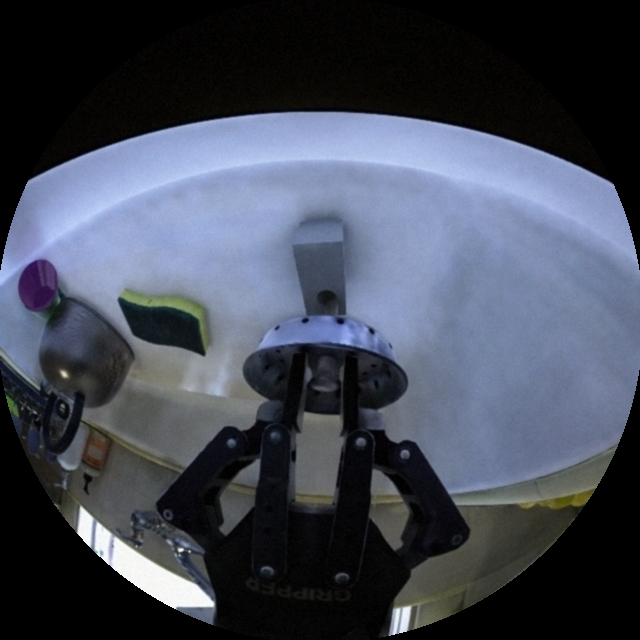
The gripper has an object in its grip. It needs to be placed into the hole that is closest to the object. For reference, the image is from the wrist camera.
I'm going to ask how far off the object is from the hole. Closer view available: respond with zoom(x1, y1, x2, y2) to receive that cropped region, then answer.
zoom(290, 260, 390, 360)
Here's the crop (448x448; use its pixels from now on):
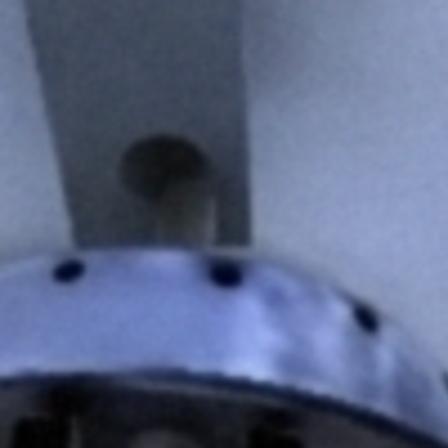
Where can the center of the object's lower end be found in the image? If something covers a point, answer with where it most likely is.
(189, 193)
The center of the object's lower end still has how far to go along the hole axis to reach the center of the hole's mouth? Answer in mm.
2 mm
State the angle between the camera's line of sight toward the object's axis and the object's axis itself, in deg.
44.2 degrees
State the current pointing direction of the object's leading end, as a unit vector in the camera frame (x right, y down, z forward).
[0.10, -0.75, 0.66]
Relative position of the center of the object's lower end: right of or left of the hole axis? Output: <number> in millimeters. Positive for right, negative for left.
4
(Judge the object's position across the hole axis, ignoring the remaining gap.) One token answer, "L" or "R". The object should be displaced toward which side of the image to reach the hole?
L
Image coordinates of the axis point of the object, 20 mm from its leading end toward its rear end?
(179, 297)
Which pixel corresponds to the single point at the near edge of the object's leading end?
(190, 174)
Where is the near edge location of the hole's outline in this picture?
(166, 135)
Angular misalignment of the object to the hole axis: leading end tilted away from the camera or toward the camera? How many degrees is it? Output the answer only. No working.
Toward, 1.3 degrees
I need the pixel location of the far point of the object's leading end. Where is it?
(187, 211)
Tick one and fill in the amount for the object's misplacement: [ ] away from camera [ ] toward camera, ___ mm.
Away from camera, 2 mm
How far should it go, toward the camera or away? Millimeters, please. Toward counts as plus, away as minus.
+2 mm
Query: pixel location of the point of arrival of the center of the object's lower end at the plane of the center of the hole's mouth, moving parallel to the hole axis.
(189, 182)
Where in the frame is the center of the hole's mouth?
(164, 171)
